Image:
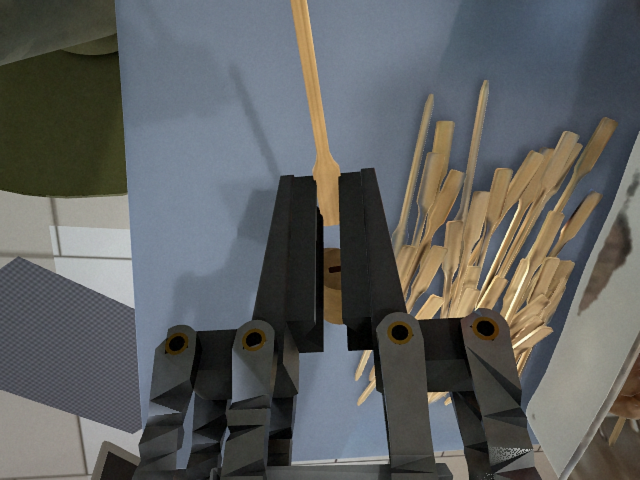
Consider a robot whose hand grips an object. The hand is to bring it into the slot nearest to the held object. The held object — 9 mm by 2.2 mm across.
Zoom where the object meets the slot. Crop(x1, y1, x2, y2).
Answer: crop(210, 130, 380, 300)
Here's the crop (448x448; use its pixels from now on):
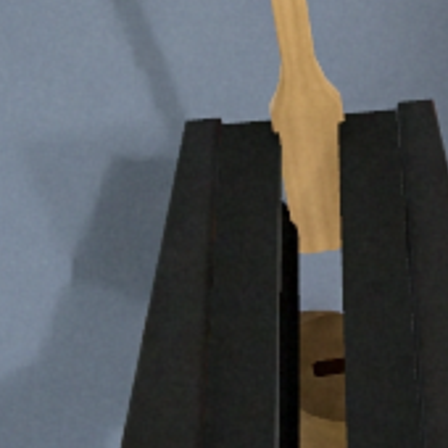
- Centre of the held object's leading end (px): [328, 244]
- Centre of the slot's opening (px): [343, 365]
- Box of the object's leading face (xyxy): [296, 233, 360, 255]
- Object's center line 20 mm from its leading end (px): [312, 148]
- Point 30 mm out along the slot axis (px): [345, 240]
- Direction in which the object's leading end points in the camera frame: [0.13, 0.59, 0.80]
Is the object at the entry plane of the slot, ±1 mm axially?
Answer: No
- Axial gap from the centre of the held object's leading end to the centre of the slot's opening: 29.3 mm
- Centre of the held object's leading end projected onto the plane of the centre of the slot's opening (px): [328, 366]
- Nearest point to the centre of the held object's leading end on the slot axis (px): [345, 243]
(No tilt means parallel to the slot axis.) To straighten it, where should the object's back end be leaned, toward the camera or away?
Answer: It should be leaned away from the camera.
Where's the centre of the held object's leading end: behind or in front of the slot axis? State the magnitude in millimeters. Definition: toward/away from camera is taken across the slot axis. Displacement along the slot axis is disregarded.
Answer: 0.3 mm in front
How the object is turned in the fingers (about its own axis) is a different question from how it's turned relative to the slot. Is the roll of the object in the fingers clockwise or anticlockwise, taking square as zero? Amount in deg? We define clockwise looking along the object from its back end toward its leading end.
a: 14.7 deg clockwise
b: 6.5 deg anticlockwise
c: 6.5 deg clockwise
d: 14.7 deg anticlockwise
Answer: b
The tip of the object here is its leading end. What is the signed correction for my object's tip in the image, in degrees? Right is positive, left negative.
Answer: -5.7°
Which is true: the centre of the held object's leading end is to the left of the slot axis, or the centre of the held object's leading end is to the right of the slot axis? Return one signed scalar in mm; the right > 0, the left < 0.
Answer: -2.4
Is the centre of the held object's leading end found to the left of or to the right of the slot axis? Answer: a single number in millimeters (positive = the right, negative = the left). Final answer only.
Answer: -2.4
